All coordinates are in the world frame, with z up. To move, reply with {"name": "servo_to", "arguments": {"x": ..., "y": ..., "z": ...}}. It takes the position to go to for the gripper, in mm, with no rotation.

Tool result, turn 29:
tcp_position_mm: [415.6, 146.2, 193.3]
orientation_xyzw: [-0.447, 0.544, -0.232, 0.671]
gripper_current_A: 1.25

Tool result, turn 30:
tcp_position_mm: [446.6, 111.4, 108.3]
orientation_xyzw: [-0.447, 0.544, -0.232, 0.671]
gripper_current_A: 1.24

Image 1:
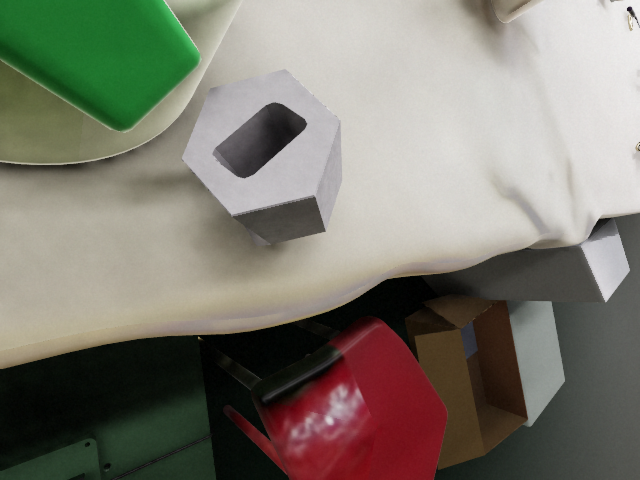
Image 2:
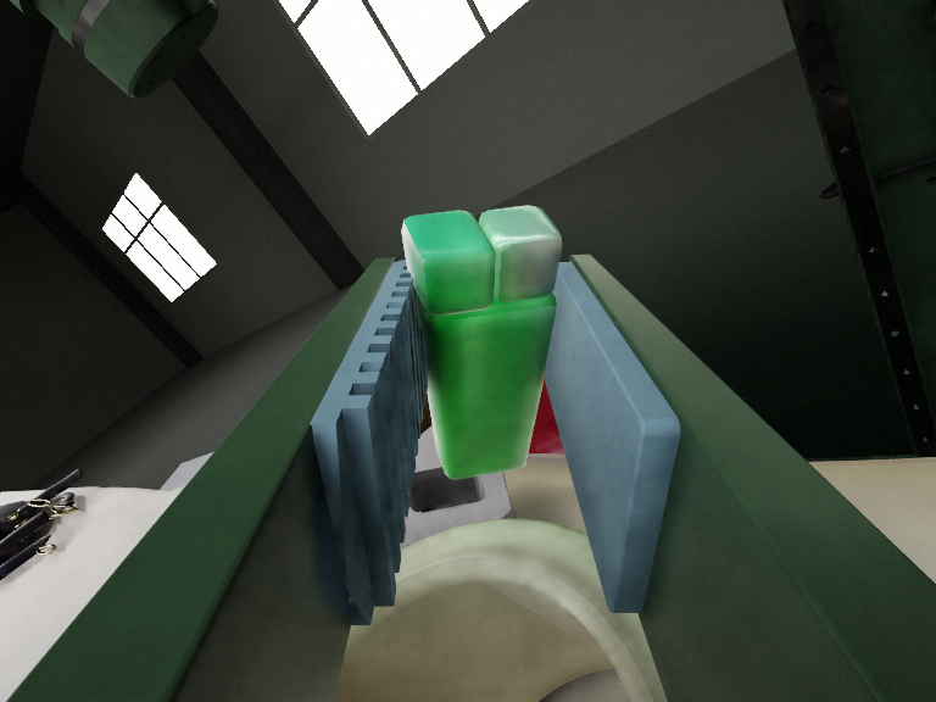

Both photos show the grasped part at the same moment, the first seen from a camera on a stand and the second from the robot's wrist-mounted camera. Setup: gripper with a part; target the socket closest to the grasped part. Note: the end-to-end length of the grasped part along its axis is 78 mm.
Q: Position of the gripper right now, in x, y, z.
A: [446.6, 111.4, 108.3]
